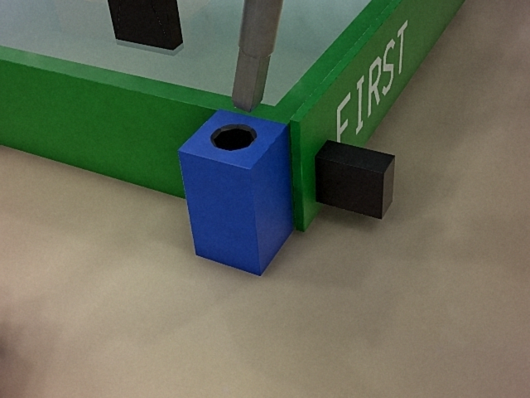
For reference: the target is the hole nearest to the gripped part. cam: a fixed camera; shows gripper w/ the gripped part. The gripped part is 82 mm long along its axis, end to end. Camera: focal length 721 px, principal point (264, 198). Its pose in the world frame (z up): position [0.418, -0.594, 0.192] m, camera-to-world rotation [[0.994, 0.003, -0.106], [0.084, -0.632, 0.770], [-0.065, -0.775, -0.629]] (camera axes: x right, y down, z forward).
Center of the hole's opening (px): (233, 136)
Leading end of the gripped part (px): (245, 107)
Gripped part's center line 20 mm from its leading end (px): (254, 52)
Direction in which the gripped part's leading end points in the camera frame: [-0.16, 0.80, 0.58]
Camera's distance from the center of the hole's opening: 24.8 cm
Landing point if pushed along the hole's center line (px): (247, 130)
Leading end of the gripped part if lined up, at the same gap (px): (231, 113)
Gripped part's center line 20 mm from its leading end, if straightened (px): (240, 53)
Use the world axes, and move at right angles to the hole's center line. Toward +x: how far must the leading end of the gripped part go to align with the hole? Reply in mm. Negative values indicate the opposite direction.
-5
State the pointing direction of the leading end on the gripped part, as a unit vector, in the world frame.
[-0.22, -0.07, -0.97]
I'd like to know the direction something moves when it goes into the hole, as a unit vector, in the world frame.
[0.00, 0.00, -1.00]
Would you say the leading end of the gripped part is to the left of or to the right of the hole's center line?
Right
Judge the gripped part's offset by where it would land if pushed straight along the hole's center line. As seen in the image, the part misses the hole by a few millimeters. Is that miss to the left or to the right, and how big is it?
To the right, 5 mm
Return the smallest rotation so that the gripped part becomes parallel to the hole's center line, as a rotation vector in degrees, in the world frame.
[4, -13, 0]
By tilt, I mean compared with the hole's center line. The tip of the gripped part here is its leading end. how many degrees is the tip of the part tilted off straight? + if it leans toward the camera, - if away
+2°
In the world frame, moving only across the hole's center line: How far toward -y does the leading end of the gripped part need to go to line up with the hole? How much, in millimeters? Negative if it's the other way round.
4
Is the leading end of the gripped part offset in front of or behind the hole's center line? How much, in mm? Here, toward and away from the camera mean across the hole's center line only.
3 mm behind
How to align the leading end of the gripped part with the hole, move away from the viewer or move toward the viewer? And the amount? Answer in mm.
3 mm toward
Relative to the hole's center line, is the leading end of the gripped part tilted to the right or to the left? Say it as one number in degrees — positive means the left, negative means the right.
13
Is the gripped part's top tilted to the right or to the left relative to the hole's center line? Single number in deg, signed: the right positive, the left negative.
13
